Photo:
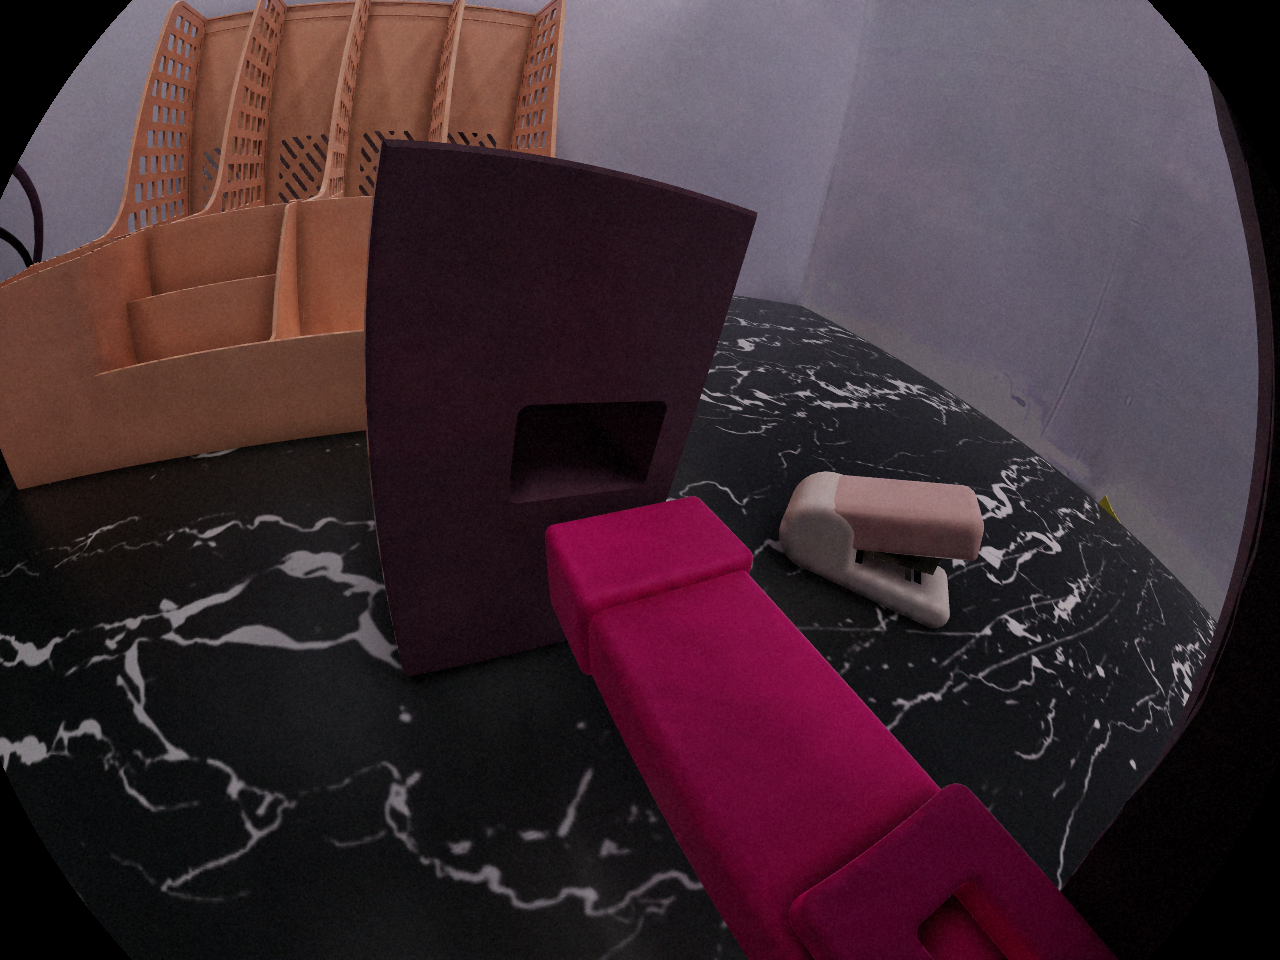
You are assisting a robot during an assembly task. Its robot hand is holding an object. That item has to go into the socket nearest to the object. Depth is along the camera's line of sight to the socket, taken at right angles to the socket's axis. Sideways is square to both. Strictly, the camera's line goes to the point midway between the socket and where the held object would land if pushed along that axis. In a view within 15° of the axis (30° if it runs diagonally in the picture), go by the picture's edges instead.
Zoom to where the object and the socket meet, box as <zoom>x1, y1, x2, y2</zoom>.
<zoom>240, 220, 980, 960</zoom>
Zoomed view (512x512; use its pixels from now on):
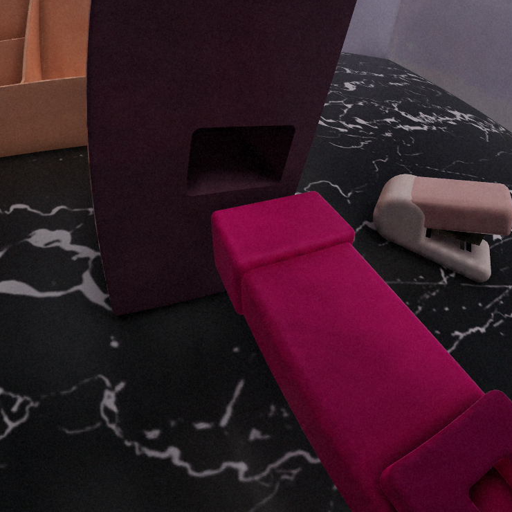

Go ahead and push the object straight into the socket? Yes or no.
No. Tilt the object's back end 9° to the far side, pivoting on its leading end. Twist it 9° clockwise, as seen from its back end. Move the object 4.9 mm right and 2.2 mm to the near side. Then guide it straight in.

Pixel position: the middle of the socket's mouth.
(241, 160)

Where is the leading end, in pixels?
(264, 226)

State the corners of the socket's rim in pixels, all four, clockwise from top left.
(192, 128), (297, 125), (279, 184), (185, 196)

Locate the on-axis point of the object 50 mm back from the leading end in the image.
(408, 436)

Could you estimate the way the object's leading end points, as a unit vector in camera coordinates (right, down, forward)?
[-0.41, -0.49, 0.77]

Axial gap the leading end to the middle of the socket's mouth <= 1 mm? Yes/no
no

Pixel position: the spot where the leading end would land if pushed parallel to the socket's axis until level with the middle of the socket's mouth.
(229, 176)

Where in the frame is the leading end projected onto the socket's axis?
(279, 207)

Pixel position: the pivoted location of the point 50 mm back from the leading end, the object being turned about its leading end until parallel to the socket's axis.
(416, 427)

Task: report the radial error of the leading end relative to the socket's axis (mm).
5.3 mm
